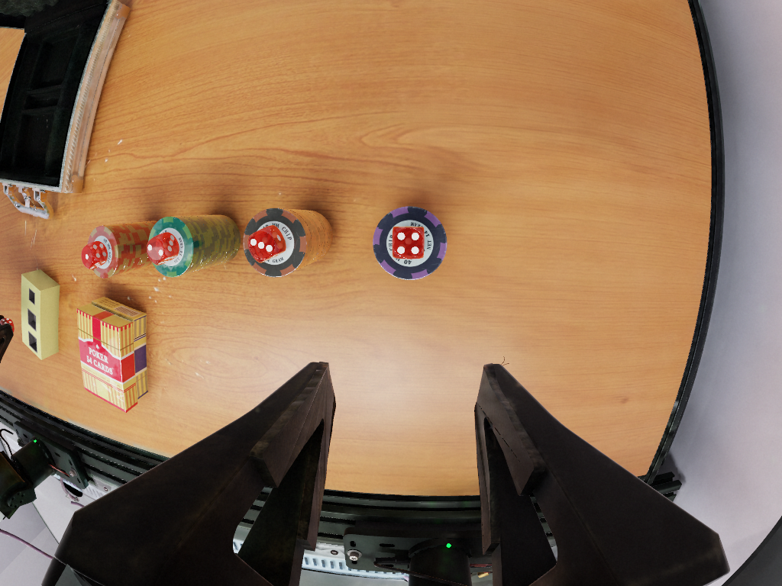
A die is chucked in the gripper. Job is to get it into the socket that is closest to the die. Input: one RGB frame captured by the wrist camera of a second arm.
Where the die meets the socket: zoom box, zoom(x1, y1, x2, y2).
zoom(0, 270, 100, 370)
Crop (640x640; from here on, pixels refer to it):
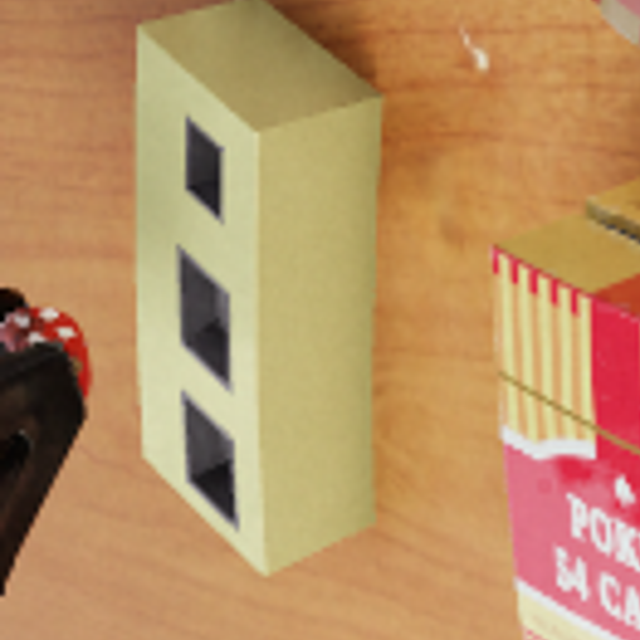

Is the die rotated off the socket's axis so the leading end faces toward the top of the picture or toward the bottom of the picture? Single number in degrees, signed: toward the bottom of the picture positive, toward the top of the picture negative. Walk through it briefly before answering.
Leading end at (74, 358)
10 mm back along its center line: (32, 368)
If it were straight, that would be at (33, 374)
The difference has a component of 5.9 px toward the top of the picture
At about 5.76 px/mm, that's 5.9 / 5.76 = 1.0 mm
Its rear end leans asin(1.0 / 10) = 6° that way, so its leading end points toward the bottom of the picture
So: +6

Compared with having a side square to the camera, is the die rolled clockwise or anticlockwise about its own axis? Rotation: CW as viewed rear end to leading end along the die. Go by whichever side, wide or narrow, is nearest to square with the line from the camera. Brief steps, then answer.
Across its leading end, its midline runs from (72, 397) to (76, 319)
Square to the camera, that would run from (82, 403) to (66, 314)
So it's rolled about 34° clockwise
So: clockwise

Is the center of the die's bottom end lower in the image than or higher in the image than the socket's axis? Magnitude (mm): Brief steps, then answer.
Leading end at (74, 358), socket at (204, 319)
Gap along the axis ≈ 32.8 mm
Pushed straight in, it lands at (203, 310)
Its miss has a component of 9.2 px toward the top of the picture
Scale that way ≈ 5.39 px/mm
Offset = 9.2 / 5.39 = 1.7 mm
So: higher, 1.7 mm

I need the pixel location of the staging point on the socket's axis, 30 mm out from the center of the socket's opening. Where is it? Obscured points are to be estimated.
(86, 364)

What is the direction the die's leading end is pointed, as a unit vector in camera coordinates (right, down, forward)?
[0.02, -0.11, 0.99]

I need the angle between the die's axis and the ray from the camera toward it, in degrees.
63°
